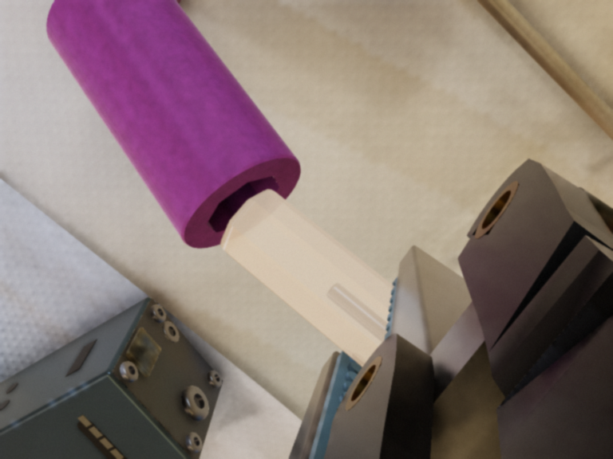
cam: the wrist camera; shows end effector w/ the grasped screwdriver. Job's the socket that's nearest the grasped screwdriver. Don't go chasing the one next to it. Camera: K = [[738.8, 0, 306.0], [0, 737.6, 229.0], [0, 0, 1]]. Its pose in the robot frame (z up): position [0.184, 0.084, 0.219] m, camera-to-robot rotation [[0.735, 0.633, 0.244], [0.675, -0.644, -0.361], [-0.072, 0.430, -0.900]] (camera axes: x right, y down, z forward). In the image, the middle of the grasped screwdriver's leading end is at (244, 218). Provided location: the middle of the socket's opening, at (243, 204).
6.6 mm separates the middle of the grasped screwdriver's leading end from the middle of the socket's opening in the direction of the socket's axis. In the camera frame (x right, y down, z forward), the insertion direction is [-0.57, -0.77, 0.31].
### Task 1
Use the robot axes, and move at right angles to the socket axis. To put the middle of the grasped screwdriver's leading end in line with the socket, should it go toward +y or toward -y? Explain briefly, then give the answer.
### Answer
Move to the right ≈ 1.4 mm, along [0.24, 0.90, -0.36]
Move further from the camera ≈ 10.3 mm, along [0.51, -0.43, -0.74]
y: 1.4 × 0.9 + 10.3 × -0.43 = -3.2 mm
Final answer: -y
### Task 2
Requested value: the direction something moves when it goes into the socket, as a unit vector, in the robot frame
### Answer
[-0.83, 0.00, -0.56]
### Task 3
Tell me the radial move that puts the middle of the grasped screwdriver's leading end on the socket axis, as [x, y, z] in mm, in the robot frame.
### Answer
[5.6, -3.1, -8.2]
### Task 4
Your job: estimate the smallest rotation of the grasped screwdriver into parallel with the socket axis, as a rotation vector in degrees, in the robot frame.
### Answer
[7, -8, -10]
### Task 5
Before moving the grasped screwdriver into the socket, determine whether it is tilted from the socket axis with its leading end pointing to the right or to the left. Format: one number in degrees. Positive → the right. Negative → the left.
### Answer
-14
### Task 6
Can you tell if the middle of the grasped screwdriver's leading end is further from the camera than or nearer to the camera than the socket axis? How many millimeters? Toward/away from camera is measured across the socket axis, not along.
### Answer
10.3 mm nearer
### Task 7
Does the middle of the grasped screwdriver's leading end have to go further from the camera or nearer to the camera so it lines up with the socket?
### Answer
further
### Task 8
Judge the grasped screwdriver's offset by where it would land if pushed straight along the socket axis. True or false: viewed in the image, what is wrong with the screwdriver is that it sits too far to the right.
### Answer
False
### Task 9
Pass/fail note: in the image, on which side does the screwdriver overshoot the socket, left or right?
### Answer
Left
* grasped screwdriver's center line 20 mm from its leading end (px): (323, 282)
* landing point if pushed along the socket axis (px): (226, 192)
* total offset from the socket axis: 10.4 mm
